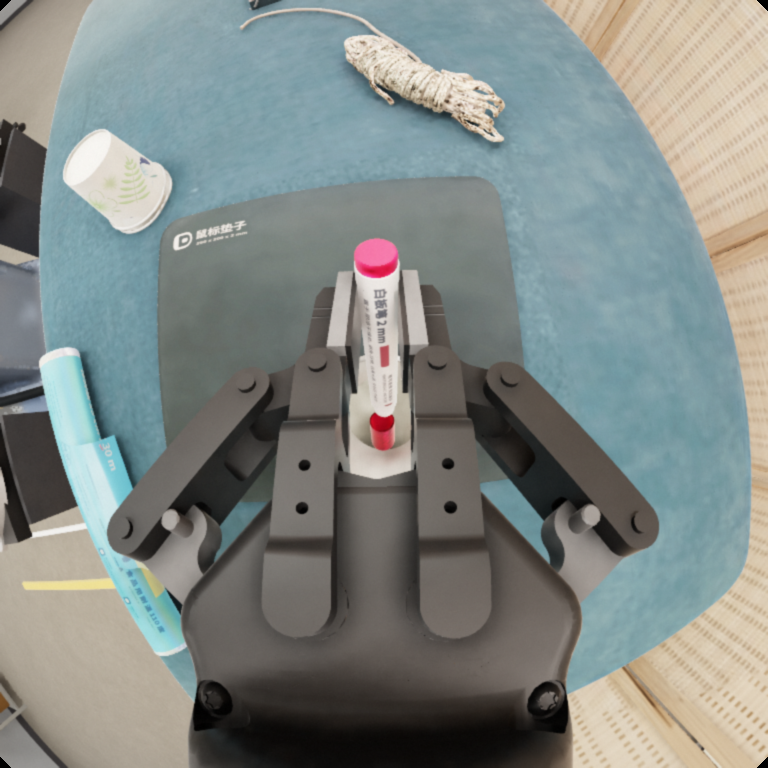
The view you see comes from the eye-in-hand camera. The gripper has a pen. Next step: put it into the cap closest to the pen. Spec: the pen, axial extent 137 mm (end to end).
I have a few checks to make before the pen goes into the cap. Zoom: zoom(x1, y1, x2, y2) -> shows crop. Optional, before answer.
zoom(330, 370, 430, 470)
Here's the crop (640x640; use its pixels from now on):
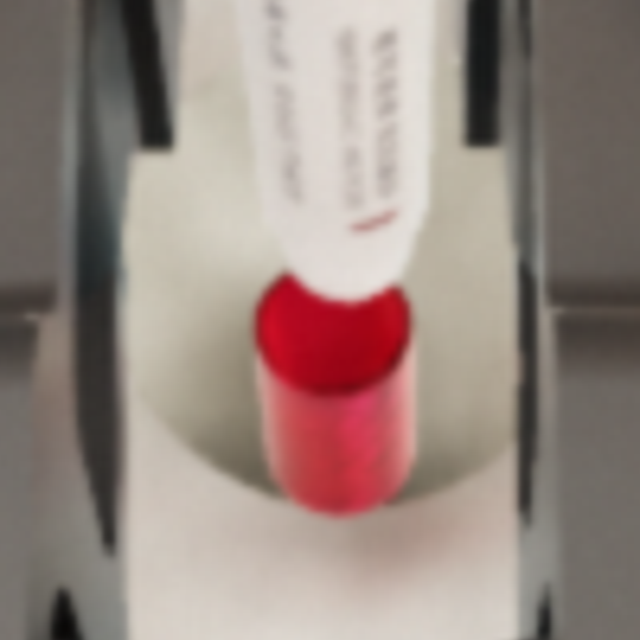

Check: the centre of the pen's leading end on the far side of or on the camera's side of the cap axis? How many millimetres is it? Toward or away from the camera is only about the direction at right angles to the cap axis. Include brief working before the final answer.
Leading end at (350, 289), cap at (332, 324)
Gap along the axis ≈ 4.1 mm
Pushed straight in, it lands at (351, 308)
Its miss has a component of 14.6 px away from the camera
Scale that way ≈ 9.07 px/mm
Offset = 14.6 / 9.07 = 1.6 mm
So: Far side, 1.6 mm

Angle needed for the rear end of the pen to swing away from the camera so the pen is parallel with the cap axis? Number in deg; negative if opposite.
7

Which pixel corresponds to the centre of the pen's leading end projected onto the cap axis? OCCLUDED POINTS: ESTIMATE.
(331, 305)
